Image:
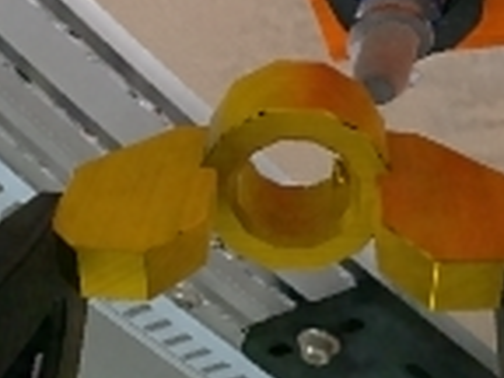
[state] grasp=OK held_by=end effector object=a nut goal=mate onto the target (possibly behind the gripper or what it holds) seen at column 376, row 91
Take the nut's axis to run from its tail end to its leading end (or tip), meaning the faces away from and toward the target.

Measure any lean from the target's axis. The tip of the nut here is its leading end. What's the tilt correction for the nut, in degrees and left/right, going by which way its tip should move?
9° right

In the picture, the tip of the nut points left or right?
left

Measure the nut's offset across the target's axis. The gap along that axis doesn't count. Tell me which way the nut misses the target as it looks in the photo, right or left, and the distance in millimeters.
Left, 8 millimeters

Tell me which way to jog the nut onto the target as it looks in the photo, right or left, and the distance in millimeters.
Right, 8 millimeters

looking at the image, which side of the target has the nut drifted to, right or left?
left

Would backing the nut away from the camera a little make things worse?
Yes

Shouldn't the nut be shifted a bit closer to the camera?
Yes

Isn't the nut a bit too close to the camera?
No

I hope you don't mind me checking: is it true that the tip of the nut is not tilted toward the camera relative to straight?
Yes

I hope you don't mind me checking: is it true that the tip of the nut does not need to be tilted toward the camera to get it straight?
No
